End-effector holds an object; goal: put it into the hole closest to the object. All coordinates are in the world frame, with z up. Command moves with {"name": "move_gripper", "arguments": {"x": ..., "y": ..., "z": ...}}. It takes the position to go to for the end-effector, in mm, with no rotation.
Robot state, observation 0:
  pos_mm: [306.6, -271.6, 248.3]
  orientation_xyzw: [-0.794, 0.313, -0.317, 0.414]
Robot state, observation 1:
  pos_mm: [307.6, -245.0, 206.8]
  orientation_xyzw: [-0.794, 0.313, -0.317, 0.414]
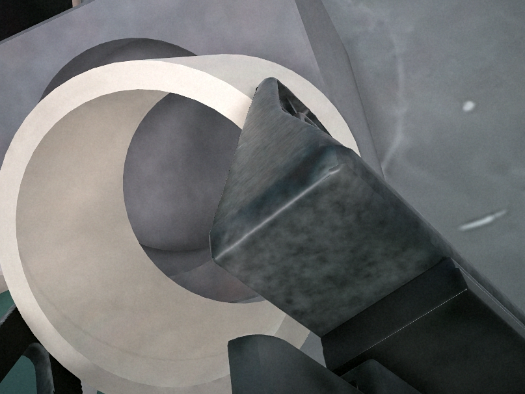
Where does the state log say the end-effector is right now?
[307.6, -245.0, 206.8]
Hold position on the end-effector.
{"name": "move_gripper", "arguments": {"x": 307.6, "y": -245.0, "z": 206.8}}
